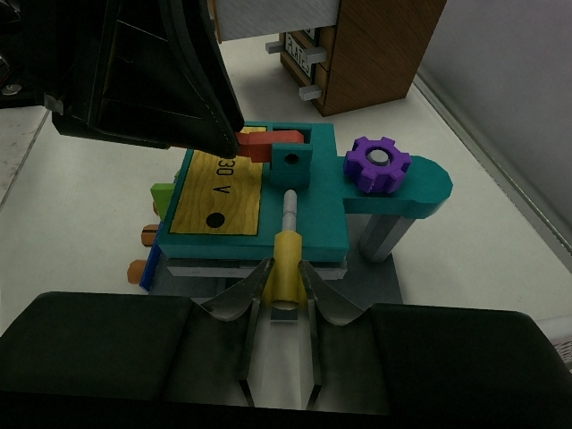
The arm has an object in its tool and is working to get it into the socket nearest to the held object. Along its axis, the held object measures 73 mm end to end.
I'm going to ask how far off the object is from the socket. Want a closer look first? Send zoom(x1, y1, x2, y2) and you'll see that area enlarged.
zoom(210, 140, 320, 250)
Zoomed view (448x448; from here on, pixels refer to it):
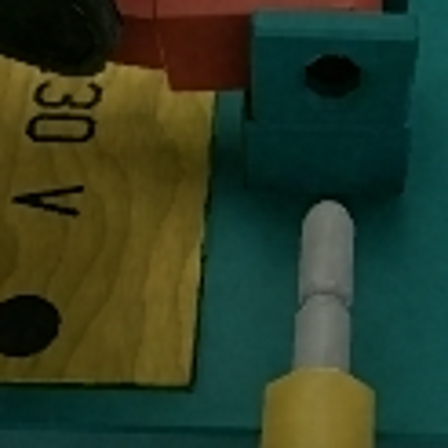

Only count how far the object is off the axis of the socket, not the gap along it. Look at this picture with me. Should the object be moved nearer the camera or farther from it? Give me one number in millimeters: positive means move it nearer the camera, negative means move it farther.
+2.1 mm

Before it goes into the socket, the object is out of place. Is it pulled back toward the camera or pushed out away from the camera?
Pushed out

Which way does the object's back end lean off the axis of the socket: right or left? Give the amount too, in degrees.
Left, 1.1 deg

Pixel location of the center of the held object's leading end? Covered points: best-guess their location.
[329, 210]

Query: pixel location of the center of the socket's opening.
[332, 82]

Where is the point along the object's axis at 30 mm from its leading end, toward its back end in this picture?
[321, 371]

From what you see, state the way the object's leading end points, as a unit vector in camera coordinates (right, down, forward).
[0.05, -0.82, 0.58]

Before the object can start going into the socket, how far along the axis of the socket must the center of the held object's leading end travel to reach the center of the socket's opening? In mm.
26.5 mm

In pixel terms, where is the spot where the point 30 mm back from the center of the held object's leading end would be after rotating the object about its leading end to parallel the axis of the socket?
[325, 373]

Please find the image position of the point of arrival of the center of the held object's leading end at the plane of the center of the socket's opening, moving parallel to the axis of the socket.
[332, 91]
